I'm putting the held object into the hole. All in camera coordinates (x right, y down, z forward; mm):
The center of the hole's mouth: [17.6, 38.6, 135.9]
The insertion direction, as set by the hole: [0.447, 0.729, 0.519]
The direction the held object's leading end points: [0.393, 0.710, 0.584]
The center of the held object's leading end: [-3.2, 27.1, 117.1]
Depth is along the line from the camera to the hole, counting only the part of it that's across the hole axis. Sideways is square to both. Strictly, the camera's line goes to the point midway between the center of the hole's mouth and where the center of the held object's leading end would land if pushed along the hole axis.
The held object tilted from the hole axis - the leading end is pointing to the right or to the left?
Left

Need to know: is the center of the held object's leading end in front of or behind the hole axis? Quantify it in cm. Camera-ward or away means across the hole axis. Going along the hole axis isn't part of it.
In front, 0.39 cm

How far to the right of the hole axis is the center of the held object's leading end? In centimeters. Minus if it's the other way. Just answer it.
-1.23

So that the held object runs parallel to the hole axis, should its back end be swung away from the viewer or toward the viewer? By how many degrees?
Away, 5 degrees
